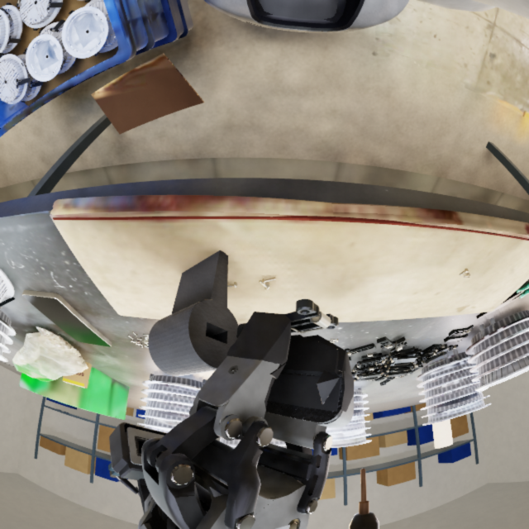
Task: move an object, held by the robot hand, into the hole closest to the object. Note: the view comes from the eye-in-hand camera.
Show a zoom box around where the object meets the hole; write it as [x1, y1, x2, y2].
[180, 220, 370, 410]
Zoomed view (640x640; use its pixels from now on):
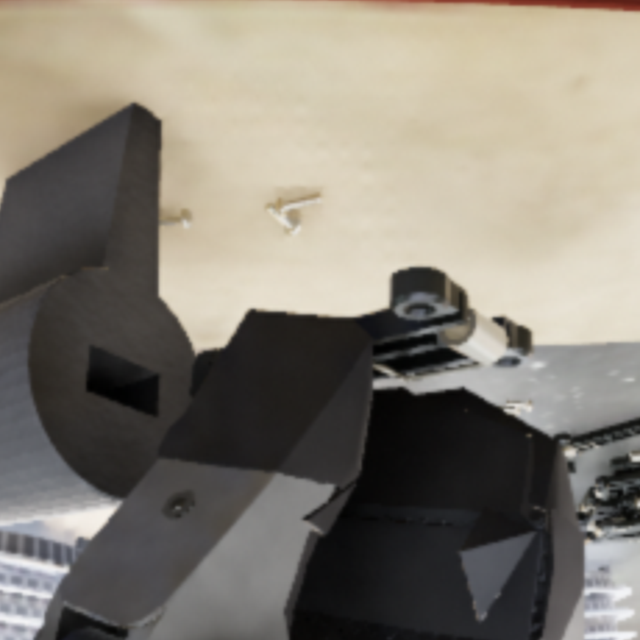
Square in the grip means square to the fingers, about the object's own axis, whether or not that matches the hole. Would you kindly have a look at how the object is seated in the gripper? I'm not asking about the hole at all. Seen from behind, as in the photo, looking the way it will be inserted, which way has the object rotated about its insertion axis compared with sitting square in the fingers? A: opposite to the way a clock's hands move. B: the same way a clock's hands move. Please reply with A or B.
A
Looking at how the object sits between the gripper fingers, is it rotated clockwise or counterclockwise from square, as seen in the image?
Counterclockwise
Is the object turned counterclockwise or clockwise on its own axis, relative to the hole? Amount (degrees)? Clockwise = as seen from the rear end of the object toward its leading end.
Counterclockwise, 1°
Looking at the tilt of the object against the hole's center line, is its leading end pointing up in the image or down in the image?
Up
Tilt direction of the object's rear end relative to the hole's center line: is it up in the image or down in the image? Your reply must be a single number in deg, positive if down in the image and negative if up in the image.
5
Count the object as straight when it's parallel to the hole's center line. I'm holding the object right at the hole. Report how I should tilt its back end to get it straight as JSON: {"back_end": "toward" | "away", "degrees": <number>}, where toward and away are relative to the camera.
{"back_end": "away", "degrees": 4}
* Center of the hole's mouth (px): (124, 382)
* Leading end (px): (222, 386)
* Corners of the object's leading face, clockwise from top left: (192, 353), (254, 379), (251, 418), (187, 395)
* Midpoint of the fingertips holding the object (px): (352, 344)
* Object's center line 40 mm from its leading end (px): (438, 344)
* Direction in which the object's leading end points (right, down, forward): [-0.77, 0.30, 0.57]
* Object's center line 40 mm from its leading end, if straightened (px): (438, 317)
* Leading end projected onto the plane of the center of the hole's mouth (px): (143, 410)
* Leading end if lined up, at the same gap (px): (203, 356)
